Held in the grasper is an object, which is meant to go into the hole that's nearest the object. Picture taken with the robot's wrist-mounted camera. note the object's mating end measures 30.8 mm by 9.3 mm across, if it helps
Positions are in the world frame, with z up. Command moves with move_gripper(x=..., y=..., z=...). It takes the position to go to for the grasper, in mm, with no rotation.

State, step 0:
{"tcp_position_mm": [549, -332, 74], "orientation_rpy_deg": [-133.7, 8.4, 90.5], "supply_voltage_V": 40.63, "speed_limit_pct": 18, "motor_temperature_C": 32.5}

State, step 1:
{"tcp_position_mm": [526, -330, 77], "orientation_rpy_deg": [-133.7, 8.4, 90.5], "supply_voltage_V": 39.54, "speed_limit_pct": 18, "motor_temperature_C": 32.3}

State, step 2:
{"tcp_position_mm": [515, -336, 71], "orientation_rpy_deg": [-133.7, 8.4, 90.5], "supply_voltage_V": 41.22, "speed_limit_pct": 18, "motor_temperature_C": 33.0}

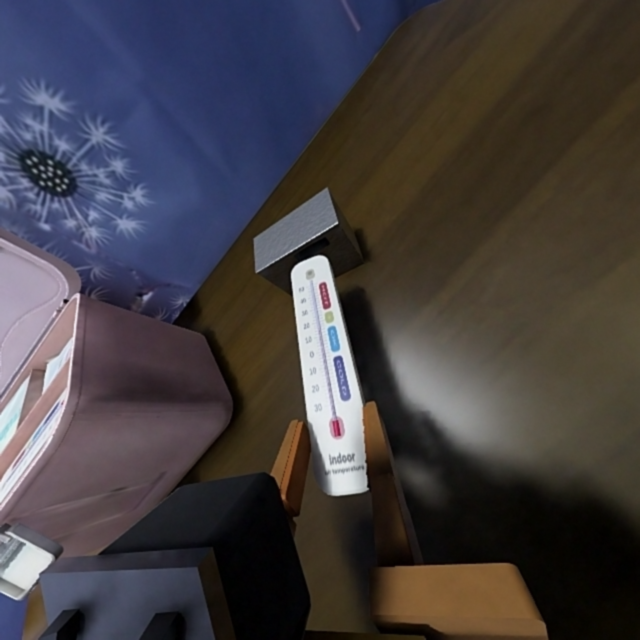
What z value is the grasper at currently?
71 mm
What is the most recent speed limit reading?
18%
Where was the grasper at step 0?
[549, -332, 74]
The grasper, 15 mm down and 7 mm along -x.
move_gripper(x=508, y=-336, z=56)
